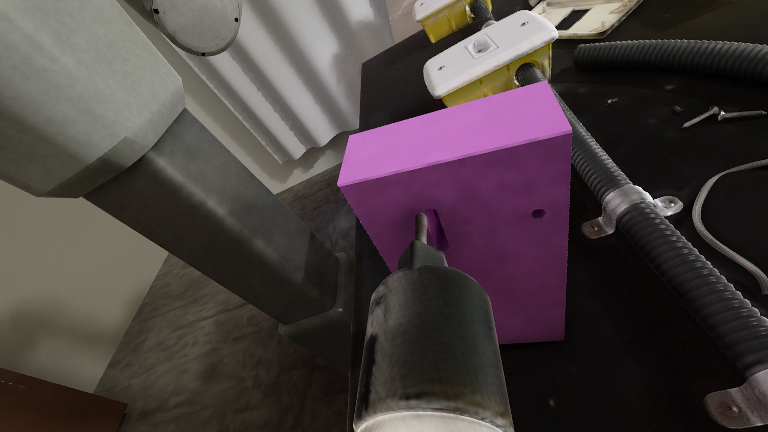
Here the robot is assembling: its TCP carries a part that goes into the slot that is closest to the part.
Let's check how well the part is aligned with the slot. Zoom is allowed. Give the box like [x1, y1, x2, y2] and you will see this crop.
[250, 52, 630, 432]
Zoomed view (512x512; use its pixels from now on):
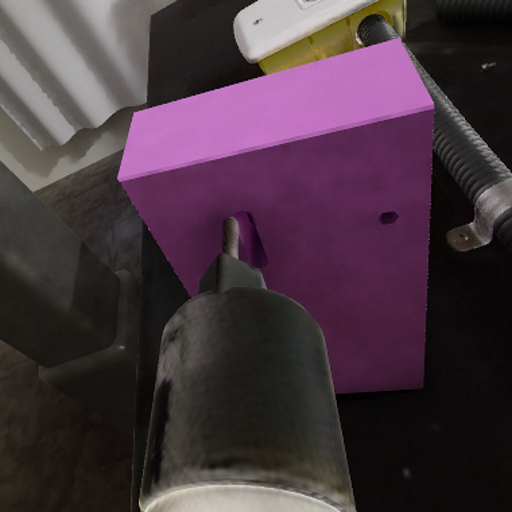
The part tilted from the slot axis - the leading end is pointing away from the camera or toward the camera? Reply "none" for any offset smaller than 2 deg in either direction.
Away
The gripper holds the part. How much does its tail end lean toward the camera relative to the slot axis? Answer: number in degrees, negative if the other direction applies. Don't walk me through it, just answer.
8
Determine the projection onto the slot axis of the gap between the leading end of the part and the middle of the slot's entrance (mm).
2.0 mm
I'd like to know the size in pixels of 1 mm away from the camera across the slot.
2.4
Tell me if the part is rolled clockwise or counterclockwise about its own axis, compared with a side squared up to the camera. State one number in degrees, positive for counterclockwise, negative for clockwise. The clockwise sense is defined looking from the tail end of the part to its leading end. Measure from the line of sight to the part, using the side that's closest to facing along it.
14
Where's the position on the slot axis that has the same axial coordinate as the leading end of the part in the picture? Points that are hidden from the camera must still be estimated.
(251, 247)
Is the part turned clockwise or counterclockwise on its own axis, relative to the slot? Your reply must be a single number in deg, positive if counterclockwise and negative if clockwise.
0
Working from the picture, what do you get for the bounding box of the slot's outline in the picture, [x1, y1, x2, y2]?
[232, 210, 268, 268]
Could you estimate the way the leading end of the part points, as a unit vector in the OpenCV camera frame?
[0.08, -0.63, 0.77]
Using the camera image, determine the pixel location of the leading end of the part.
(239, 248)
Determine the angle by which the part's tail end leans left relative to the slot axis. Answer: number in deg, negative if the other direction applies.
-1
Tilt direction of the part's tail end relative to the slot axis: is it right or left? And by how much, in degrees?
Right, 1 deg
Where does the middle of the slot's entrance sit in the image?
(251, 241)
